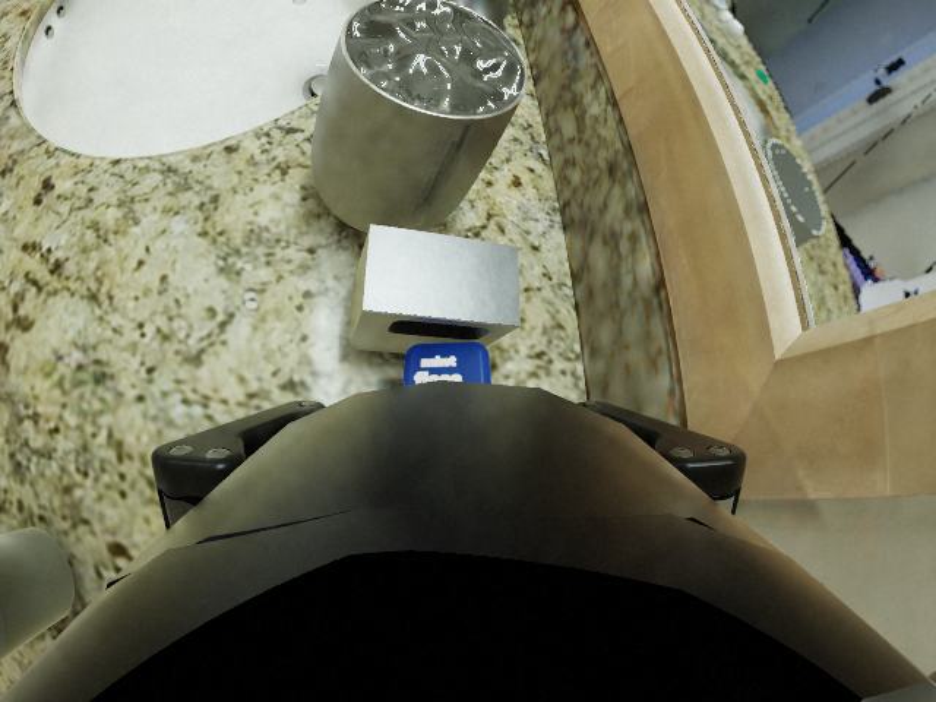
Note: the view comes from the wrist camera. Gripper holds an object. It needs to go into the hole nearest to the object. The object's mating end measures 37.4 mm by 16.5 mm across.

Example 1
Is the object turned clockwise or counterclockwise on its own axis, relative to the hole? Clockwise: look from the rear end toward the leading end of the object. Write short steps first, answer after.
Across its leading end, its midline runs from (413, 348) to (483, 346)
Matched to the hole, that would run from (413, 342) to (480, 352)
So it's rolled about 23° counterclockwise
=> Counterclockwise
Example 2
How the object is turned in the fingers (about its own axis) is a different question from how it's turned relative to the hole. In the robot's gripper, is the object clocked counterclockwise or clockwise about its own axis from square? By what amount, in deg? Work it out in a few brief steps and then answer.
Across its leading end, its midline runs from (413, 348) to (483, 346)
Square in the fingers, that would run from (412, 346) to (483, 348)
So it's rolled about 7° counterclockwise
=> Counterclockwise, 7°
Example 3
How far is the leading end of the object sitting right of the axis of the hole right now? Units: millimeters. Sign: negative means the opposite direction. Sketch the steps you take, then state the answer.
Leading end at (447, 347), hole at (438, 330)
Gap along the axis ≈ 5.7 mm
Pushed straight in, it lands at (448, 335)
Its miss has a component of 9.4 px right
Scale that way ≈ 2.31 px/mm
Offset = 9.4 / 2.31 = 4.1 mm
=> 4.1
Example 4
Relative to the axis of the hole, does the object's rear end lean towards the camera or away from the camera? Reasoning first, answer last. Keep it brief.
If it were straight, the object would be seen about 77° from end-on
It's seen about 63° from end-on
Its rear end leans 77 - 63 = 14° towards the camera, so its leading end points away from the camera
=> Towards
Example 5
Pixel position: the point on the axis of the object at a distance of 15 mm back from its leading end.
(447, 379)
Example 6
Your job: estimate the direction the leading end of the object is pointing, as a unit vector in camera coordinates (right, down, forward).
[0.00, -0.89, 0.45]
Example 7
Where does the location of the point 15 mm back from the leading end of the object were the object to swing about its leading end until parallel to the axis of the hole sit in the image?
(447, 381)
